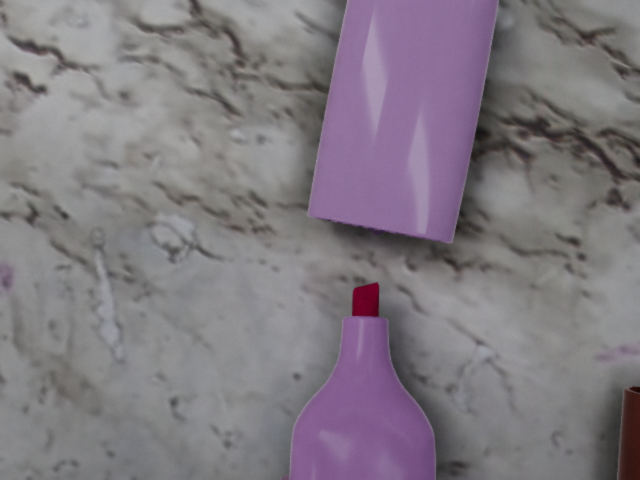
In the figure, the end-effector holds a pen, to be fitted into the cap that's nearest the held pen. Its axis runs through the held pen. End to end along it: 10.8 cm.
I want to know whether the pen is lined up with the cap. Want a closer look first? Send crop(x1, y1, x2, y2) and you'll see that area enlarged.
crop(180, 110, 550, 480)
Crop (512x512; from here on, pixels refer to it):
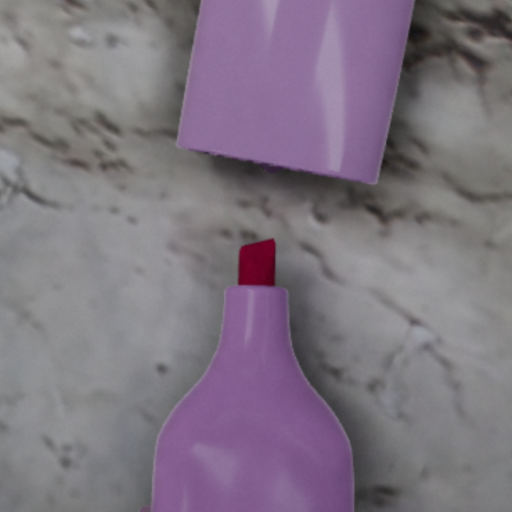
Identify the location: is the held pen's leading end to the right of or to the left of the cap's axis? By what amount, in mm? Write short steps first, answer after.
Leading end at (257, 237), cap at (275, 165)
Gap along the axis ≈ 8.6 mm
Pushed straight in, it lands at (271, 164)
Its miss has a component of 4.2 px to the left
Scale that way ≈ 8.63 px/mm
Offset = 4.2 / 8.63 = 0.5 mm
Final answer: Left, 0.5 mm
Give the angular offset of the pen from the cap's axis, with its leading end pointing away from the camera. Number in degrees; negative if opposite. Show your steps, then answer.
If it were straight, the pen would be seen about 94° from end-on
It's seen about 82° from end-on
Its back end leans 94 - 82 = 12° nearer to the camera, so its leading end points further from the camera
Final answer: 12
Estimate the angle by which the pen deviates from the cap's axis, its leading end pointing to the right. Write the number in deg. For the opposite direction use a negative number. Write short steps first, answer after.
Leading end at (257, 237)
20 mm back along its center line: (254, 416)
If it were straight, that would be at (225, 407)
The difference has a component of 29.4 px to the right
At about 8.86 px/mm, that's 29.4 / 8.86 = 3.3 mm
Its back end leans asin(3.3 / 20) = 9° that way, so its leading end points to the left
Final answer: -9
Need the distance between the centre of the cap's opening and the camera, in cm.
11.1 cm
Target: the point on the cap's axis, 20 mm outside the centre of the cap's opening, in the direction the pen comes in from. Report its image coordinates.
(243, 332)
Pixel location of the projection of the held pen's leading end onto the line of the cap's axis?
(262, 237)
